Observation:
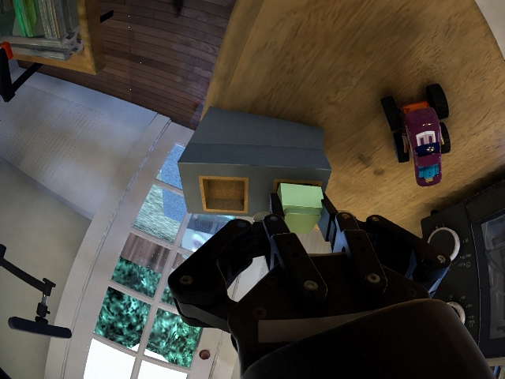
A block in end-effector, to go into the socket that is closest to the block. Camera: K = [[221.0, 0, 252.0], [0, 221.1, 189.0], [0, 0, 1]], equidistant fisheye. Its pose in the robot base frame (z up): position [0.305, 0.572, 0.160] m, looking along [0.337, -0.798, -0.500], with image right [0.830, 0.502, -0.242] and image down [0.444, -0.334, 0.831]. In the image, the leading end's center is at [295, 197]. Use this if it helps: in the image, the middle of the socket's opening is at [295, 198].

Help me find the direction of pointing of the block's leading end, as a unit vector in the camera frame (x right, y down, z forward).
[0.01, -0.77, 0.64]
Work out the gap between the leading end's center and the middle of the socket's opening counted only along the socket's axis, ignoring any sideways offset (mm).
4
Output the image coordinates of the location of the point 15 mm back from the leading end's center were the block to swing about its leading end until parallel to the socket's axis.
[297, 211]
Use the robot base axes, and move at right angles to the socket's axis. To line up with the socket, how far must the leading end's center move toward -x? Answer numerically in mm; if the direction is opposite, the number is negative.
-3
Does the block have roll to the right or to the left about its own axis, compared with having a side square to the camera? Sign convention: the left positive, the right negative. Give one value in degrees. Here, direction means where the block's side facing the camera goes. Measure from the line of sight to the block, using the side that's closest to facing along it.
-21
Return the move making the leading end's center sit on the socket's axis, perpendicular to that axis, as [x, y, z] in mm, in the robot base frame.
[3.4, -3.1, 1.3]
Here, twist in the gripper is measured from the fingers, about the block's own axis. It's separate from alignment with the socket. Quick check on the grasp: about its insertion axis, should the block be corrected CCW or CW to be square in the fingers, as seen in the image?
CCW
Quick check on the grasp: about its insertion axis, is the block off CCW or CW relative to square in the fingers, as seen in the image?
CW
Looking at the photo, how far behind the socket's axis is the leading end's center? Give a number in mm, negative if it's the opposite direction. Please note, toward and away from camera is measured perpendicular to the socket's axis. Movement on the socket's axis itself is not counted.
-5
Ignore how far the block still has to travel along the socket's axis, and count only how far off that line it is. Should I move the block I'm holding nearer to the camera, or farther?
I should move it farther.
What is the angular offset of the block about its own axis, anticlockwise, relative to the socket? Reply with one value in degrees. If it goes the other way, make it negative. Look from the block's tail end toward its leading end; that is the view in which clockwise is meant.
-6
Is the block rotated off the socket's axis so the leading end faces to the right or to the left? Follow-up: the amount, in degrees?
2 degrees right
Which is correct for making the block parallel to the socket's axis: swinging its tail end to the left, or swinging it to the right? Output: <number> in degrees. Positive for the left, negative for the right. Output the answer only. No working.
-2
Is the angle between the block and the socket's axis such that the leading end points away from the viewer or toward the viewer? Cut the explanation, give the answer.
Toward
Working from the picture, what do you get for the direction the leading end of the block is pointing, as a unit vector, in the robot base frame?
[-0.12, -0.25, -0.96]
